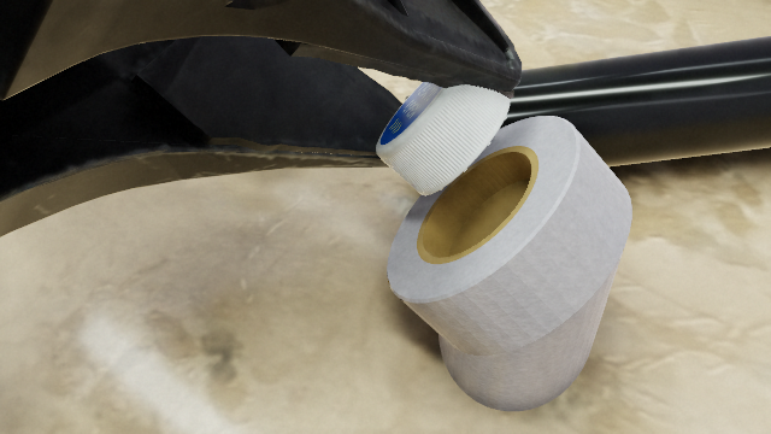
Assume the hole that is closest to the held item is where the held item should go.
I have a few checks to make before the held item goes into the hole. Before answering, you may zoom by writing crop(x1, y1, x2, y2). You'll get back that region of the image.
crop(300, 60, 600, 360)
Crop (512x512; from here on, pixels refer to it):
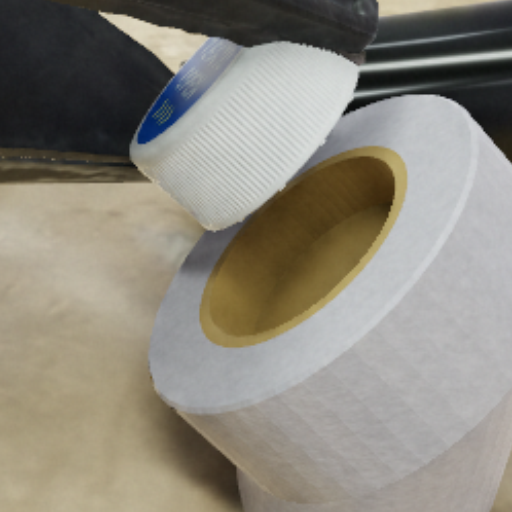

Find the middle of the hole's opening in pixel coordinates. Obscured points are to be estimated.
(298, 243)

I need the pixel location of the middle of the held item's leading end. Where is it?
(280, 146)

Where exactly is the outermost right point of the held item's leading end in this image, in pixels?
(355, 63)

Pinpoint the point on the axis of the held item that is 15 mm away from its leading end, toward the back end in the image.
(199, 74)

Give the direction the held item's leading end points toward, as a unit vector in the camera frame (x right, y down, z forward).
[0.74, 0.62, 0.25]

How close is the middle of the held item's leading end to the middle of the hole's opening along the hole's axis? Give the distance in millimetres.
8 mm

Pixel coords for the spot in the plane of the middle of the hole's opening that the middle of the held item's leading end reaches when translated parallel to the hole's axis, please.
(317, 186)

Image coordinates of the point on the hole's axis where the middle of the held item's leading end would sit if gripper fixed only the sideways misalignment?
(259, 203)

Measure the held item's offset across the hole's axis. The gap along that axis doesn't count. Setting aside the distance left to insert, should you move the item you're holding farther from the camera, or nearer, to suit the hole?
Nearer

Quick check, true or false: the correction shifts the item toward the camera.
True

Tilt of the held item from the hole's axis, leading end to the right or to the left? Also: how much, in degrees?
Right, 4°

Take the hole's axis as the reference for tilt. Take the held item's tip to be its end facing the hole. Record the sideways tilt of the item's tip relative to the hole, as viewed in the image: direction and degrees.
Right, 4°

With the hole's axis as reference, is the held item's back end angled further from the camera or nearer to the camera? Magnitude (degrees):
Further, 7°
